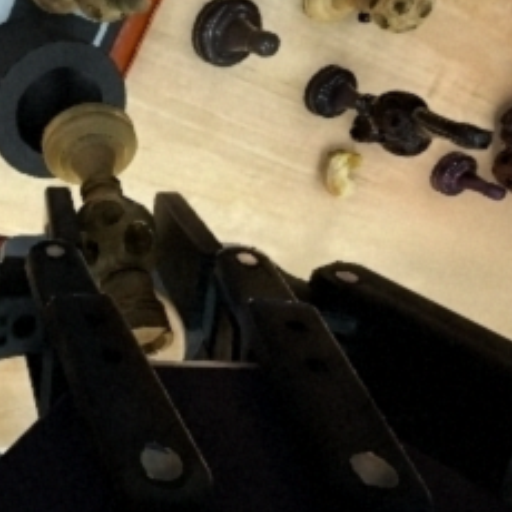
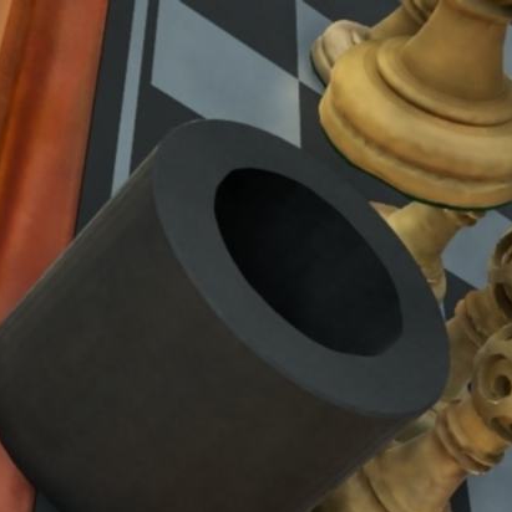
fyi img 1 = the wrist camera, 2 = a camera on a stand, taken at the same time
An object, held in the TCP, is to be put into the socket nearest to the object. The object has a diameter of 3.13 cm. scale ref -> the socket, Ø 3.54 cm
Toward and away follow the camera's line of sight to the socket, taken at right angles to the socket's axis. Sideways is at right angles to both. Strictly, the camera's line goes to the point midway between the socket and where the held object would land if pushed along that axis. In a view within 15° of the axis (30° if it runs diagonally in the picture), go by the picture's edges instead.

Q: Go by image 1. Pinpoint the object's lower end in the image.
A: (87, 136)

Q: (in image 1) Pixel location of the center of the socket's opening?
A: (60, 112)

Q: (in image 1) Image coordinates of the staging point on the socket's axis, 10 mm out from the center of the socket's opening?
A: (71, 121)

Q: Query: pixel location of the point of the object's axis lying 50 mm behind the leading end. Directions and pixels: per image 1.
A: (119, 258)

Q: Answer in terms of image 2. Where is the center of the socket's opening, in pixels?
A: (311, 260)

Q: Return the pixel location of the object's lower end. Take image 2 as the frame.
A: (423, 148)

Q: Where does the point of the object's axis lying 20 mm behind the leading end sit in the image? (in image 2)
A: (471, 23)

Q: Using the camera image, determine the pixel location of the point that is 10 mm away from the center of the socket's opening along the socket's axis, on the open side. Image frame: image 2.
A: (354, 217)

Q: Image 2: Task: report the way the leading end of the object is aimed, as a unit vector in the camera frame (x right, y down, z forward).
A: [-0.29, 0.77, 0.56]

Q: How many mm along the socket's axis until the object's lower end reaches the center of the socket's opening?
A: 25 mm

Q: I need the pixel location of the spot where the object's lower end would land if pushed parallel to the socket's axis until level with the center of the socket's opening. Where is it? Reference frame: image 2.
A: (312, 257)

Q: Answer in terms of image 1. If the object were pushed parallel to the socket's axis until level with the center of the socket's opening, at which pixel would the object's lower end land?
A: (59, 111)

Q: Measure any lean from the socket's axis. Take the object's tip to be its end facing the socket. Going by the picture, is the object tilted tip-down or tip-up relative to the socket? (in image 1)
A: tip-up

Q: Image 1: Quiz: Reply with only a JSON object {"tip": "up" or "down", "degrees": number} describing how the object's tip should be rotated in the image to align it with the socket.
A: {"tip": "down", "degrees": 22.3}

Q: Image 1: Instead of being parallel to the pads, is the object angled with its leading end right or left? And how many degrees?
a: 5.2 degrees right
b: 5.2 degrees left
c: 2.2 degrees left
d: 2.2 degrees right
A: b

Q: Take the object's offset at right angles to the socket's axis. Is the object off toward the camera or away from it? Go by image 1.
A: toward

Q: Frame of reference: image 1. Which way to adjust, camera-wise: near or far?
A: Far.
